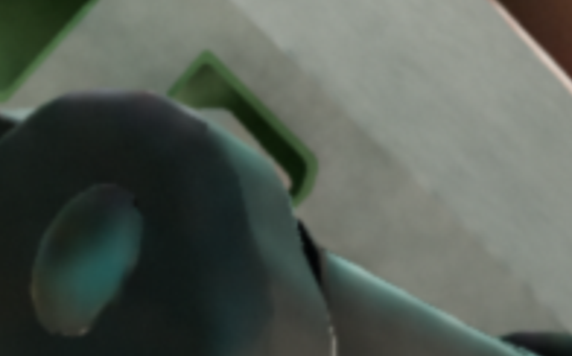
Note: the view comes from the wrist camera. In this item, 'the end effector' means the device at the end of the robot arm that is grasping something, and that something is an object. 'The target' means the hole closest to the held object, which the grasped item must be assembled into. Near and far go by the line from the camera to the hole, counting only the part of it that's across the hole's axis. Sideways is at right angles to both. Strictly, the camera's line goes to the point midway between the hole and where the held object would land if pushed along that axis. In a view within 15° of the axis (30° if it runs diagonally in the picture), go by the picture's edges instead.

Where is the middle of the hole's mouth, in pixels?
(200, 182)
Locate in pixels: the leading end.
(212, 198)
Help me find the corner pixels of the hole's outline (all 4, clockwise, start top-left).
(205, 59), (318, 172), (194, 303), (90, 192)
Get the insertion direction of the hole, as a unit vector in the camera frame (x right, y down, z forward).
[0.52, -0.13, 0.84]
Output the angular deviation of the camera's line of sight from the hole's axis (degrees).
28 deg
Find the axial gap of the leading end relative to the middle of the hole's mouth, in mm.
8.6 mm
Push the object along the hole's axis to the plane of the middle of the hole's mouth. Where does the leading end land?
(242, 180)
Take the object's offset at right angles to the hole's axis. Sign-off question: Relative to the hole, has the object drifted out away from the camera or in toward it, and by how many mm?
In toward the camera, 4.9 mm
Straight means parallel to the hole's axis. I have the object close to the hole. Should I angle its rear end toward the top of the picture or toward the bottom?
Bottom
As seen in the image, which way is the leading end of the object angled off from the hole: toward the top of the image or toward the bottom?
bottom
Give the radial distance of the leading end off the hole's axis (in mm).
5.4 mm
